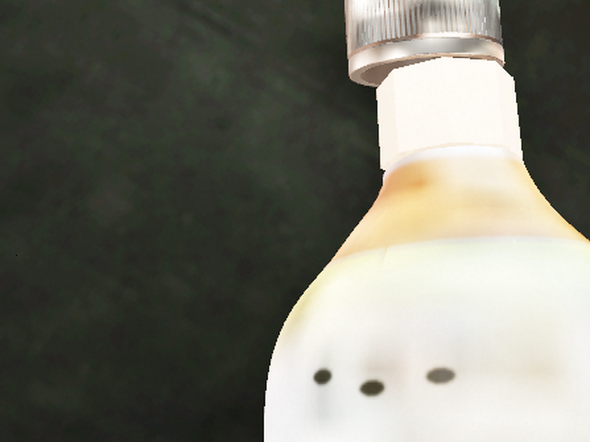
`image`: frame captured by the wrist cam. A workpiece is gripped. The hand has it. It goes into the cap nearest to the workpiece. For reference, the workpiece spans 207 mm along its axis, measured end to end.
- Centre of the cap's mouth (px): [426, 71]
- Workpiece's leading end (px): [444, 83]
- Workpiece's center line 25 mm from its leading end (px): [455, 216]
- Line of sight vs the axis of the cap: 79 degrees
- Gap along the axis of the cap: 4.9 mm
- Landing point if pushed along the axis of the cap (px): [442, 57]
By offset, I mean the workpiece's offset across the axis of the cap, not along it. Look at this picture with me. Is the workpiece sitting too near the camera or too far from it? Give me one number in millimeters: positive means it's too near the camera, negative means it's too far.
+11.5 mm
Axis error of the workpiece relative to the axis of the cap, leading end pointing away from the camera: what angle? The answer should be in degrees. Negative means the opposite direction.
+10
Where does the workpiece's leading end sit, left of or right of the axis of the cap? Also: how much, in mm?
3.2 mm right
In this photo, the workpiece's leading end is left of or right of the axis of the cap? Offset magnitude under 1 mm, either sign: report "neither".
Right
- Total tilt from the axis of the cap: 10 degrees
